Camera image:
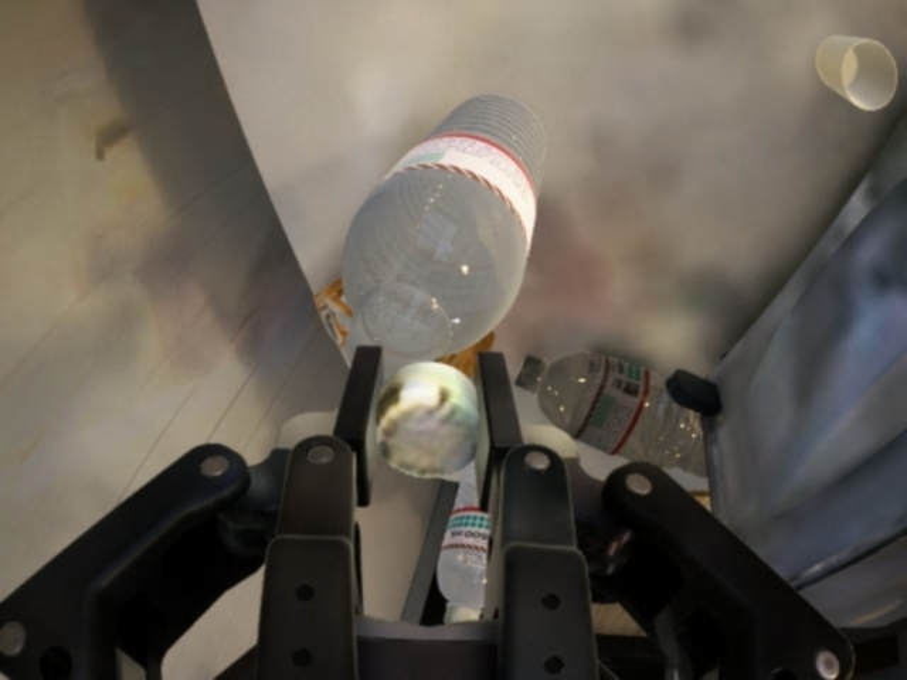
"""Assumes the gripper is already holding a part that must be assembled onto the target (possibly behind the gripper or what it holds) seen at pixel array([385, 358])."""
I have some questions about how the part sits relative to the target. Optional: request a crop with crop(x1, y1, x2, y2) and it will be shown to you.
crop(280, 240, 560, 520)
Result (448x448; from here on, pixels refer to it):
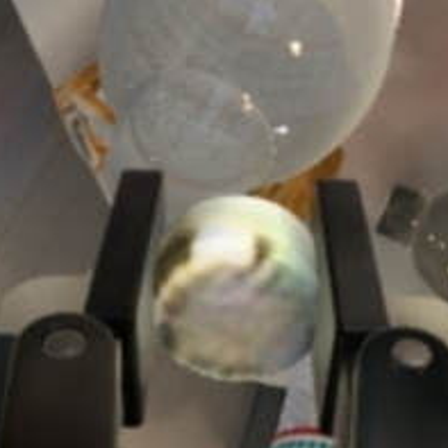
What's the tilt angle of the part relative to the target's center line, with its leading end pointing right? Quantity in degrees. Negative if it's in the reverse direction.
-7
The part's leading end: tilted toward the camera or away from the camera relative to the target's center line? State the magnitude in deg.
Away, 23°
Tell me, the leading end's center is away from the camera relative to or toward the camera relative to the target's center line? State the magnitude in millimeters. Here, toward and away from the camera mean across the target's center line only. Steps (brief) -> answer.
Leading end at (237, 269), target at (167, 190)
Gap along the axis ≈ 7.7 mm
Pushed straight on, it lands at (249, 235)
Its miss has a component of 9.9 px away from the camera
Scale that way ≈ 3.76 px/mm
Offset = 9.9 / 3.76 = 2.6 mm
=> Away, 2.6 mm
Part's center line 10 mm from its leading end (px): (236, 303)
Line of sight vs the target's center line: 50°
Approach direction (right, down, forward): [0.23, -0.66, 0.71]
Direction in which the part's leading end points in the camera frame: [-0.03, -0.40, 0.91]
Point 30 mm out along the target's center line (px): (100, 333)
